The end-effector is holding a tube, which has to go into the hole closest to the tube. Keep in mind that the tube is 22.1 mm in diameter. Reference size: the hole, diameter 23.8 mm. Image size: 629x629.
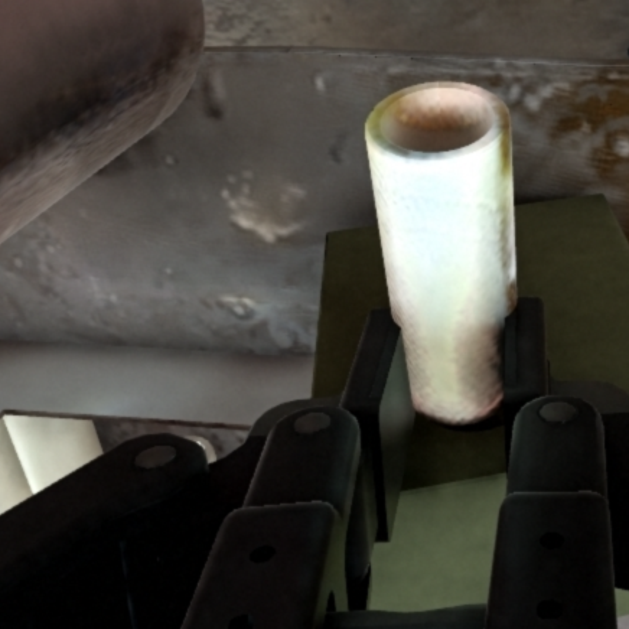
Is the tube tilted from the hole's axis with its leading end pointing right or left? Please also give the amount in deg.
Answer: Left, 1°
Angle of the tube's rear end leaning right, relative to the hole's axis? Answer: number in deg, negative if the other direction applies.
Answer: +1
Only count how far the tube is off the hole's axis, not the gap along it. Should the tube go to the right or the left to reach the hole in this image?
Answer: The right
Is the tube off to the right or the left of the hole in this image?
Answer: The left
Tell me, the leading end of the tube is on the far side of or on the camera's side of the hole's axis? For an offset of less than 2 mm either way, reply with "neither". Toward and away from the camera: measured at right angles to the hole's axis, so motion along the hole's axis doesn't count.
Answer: neither
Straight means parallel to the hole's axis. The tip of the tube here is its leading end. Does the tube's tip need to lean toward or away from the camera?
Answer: It needs to lean toward the camera.
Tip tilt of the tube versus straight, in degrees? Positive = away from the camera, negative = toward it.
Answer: +11°
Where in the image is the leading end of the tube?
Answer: [461, 376]
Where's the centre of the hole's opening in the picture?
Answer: [477, 386]
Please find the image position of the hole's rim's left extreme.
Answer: [415, 396]
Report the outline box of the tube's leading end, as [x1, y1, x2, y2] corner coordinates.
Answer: [402, 332, 519, 426]
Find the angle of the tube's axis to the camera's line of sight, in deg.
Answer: 40°
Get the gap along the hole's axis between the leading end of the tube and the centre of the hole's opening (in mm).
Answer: 3 mm
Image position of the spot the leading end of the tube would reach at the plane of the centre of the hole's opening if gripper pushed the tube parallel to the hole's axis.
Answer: [462, 389]
